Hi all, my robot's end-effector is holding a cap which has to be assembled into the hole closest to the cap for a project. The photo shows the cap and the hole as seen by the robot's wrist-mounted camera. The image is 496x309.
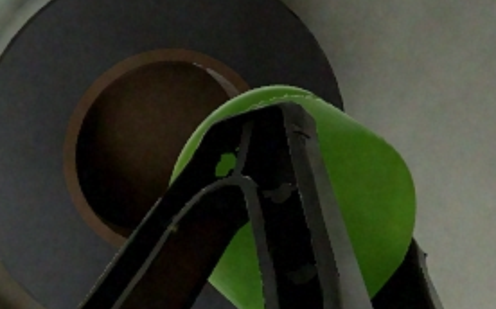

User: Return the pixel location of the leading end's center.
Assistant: (258, 182)

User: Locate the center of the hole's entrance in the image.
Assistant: (169, 153)

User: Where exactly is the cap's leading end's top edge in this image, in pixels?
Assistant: (272, 84)

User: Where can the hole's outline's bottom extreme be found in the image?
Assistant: (170, 246)

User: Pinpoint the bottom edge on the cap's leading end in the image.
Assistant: (245, 275)

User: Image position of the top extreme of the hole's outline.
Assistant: (168, 60)

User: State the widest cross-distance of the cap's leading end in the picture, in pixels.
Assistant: 209

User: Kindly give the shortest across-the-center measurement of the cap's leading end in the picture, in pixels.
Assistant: 158

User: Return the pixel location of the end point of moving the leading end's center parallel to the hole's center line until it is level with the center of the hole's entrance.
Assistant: (194, 143)

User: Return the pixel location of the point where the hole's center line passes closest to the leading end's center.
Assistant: (228, 194)

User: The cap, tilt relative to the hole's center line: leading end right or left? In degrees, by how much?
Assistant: 14 deg left

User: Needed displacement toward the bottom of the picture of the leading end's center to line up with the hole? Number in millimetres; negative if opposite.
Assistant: 1.5

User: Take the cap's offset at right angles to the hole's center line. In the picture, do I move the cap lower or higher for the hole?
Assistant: Move it lower in the picture.

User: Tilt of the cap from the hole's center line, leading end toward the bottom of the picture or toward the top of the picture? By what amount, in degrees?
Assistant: 14 deg up

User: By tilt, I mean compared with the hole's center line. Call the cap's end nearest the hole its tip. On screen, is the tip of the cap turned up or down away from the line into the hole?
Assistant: up
